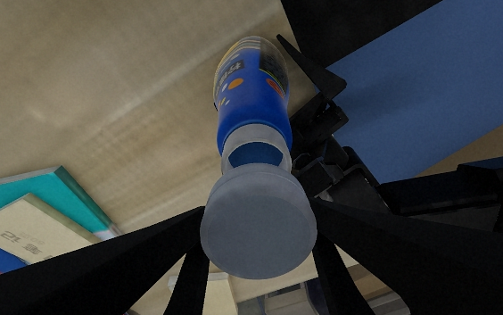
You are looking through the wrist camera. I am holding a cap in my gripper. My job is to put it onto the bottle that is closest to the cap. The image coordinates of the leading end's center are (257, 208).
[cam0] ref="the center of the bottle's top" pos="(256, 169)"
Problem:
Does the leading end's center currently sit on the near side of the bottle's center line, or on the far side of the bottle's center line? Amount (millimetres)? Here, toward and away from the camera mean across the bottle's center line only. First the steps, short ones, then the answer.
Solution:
Leading end at (257, 208), bottle at (256, 169)
Gap along the axis ≈ 24.1 mm
Pushed straight on, it lands at (255, 175)
Its miss has a component of 5.3 px to the far side
Scale that way ≈ 1.66 px/mm
Offset = 5.3 / 1.66 = 3.2 mm
Final answer: far side, 3.2 mm

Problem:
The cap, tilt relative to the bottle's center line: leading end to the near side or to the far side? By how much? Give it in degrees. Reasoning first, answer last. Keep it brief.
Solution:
Leading end at (257, 208)
20 mm back along its center line: (259, 239)
If it were straight, that would be at (259, 247)
The difference has a component of 7.1 px to the near side
At about 1.83 px/mm, that's 7.1 / 1.83 = 3.9 mm
Its back end leans asin(3.9 / 20) = 11° that way, so its leading end points to the far side
Final answer: far side, 11°

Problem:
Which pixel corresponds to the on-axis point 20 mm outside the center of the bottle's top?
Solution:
(258, 196)
